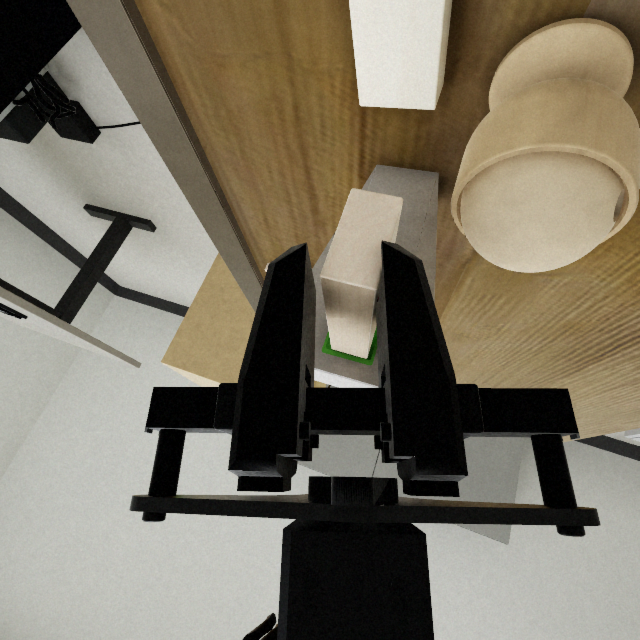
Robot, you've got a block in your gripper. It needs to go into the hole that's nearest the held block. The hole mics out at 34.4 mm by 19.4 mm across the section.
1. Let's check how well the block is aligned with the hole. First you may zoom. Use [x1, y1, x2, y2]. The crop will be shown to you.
[270, 210, 500, 440]
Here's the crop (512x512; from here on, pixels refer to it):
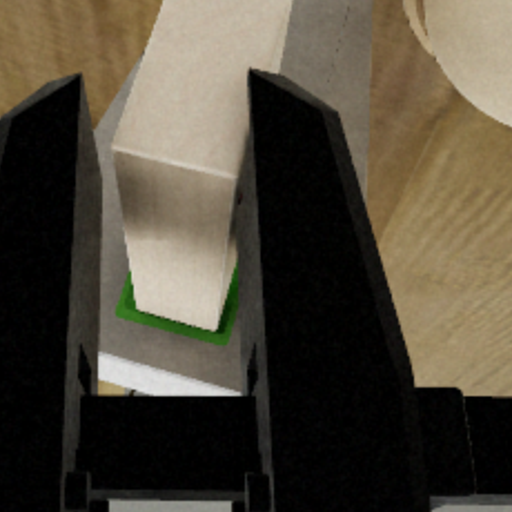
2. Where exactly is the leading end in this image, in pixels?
(198, 247)
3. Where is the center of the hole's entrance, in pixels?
(198, 239)
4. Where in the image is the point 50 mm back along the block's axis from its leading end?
(205, 101)
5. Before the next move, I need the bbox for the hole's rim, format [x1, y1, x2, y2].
[122, 152, 271, 335]
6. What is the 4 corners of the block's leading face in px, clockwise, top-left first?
(181, 168), (257, 187), (216, 333), (135, 310)
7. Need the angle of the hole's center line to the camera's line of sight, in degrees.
25°
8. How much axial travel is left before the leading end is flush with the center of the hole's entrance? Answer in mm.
3 mm
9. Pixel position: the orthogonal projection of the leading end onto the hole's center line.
(198, 233)
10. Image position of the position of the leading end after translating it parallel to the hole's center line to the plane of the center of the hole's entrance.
(198, 252)
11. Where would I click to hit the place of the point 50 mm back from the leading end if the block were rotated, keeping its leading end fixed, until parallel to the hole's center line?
(181, 91)
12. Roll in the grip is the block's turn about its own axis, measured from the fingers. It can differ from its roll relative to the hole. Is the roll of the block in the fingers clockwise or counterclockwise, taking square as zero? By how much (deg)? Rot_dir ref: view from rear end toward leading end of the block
clockwise, 17°
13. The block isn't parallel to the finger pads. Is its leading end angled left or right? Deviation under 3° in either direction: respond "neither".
neither
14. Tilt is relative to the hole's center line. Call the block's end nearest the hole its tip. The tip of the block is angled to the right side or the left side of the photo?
It is angled to the left side.
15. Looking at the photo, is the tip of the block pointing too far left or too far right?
It's pointing too far left.
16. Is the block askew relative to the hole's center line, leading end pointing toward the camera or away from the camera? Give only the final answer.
away
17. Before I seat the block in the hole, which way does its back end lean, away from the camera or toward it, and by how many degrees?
Toward the camera, by 2 degrees.
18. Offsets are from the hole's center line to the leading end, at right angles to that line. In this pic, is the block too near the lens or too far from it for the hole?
Too near
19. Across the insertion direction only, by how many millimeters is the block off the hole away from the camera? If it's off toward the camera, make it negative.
-3 mm
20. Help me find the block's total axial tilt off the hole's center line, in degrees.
4°
